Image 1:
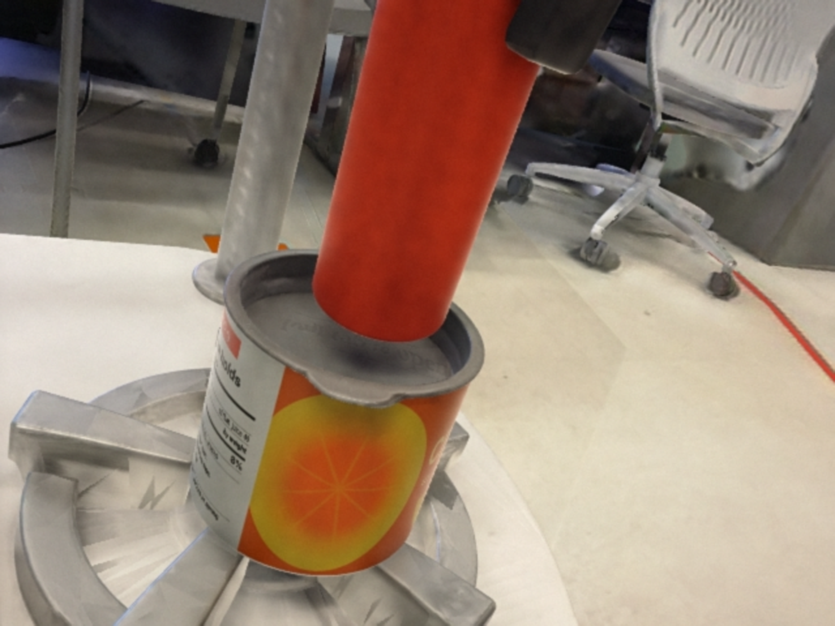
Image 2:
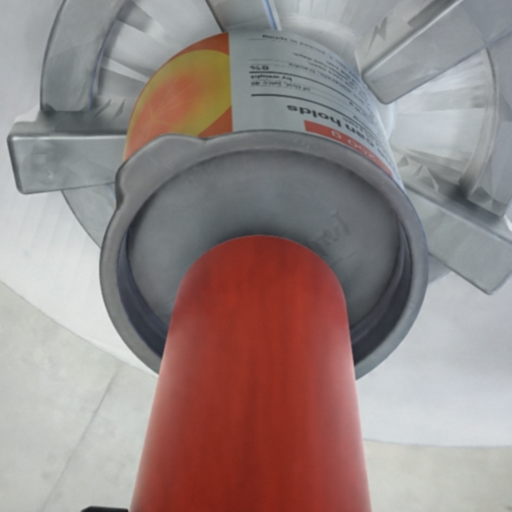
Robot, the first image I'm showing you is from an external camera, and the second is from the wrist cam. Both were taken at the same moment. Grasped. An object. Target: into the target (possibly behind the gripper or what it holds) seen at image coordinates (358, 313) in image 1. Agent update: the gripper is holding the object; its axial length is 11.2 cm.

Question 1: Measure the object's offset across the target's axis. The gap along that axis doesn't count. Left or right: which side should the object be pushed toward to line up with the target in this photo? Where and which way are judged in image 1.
left

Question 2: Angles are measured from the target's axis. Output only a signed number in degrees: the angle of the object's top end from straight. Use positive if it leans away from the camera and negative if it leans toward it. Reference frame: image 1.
-7

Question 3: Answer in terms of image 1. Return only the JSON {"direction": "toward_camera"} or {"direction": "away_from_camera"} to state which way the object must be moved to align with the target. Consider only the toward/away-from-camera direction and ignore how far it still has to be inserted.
{"direction": "toward_camera"}

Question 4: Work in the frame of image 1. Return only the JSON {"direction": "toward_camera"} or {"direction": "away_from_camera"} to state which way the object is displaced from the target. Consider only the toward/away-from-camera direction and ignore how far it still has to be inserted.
{"direction": "away_from_camera"}

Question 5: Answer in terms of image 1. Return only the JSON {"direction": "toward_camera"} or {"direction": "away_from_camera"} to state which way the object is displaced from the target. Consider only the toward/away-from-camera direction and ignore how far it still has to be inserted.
{"direction": "away_from_camera"}

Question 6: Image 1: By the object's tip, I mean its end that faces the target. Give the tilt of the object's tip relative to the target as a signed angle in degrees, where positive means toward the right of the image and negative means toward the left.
+2°

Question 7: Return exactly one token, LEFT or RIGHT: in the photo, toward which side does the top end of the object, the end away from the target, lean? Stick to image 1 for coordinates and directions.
LEFT

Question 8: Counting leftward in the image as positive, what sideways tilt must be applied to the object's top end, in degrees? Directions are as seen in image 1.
-2°
